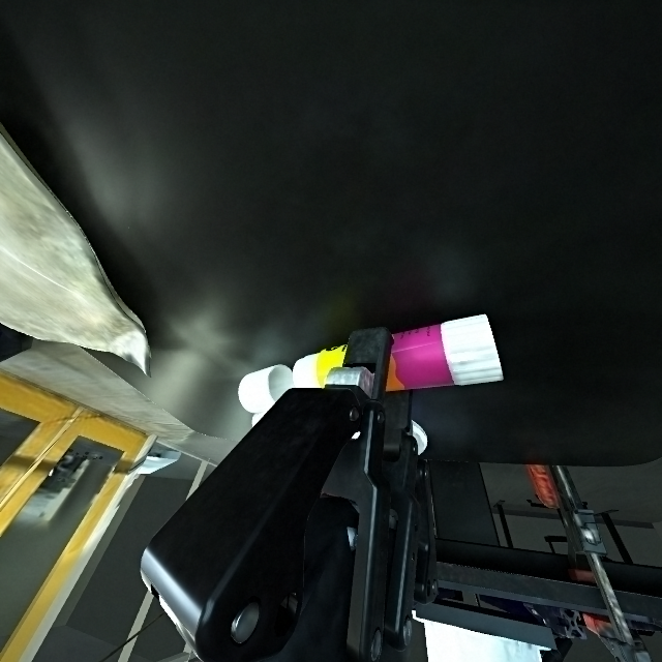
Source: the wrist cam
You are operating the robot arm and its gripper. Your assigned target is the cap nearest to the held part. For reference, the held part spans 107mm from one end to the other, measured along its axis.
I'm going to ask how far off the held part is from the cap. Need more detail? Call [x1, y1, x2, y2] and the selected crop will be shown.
[240, 270, 460, 490]
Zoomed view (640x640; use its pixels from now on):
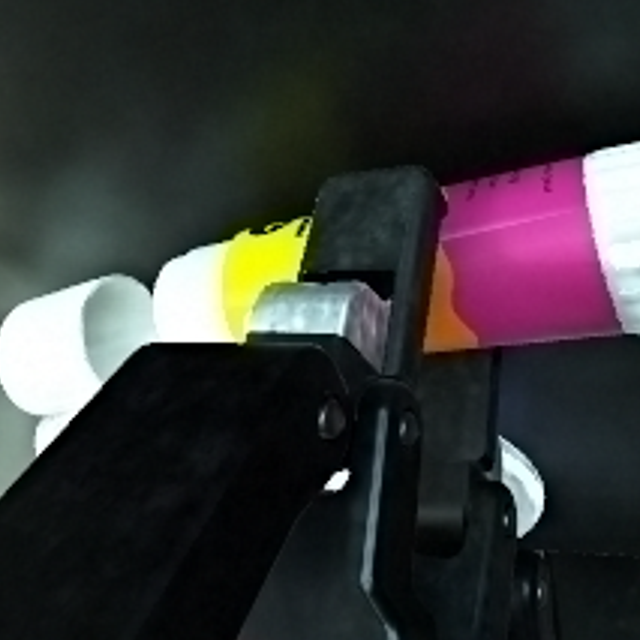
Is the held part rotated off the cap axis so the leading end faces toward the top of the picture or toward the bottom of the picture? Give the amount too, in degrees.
4.0 degrees up
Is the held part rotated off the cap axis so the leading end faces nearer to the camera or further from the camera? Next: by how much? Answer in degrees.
1.4 degrees further
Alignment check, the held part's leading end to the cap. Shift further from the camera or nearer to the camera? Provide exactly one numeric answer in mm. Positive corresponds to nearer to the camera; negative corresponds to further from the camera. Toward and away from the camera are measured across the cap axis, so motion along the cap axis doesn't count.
0
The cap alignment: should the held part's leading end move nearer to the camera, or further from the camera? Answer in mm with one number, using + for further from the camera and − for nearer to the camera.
0
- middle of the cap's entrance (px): (126, 335)
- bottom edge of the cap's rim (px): (138, 394)
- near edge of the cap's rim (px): (84, 346)
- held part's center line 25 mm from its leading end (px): (279, 294)
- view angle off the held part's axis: 51.3 degrees
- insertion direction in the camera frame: [-0.83, 0.29, 0.48]
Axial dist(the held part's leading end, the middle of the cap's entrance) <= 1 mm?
no
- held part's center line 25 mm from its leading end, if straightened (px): (279, 285)
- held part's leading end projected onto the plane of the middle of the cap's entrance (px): (123, 325)
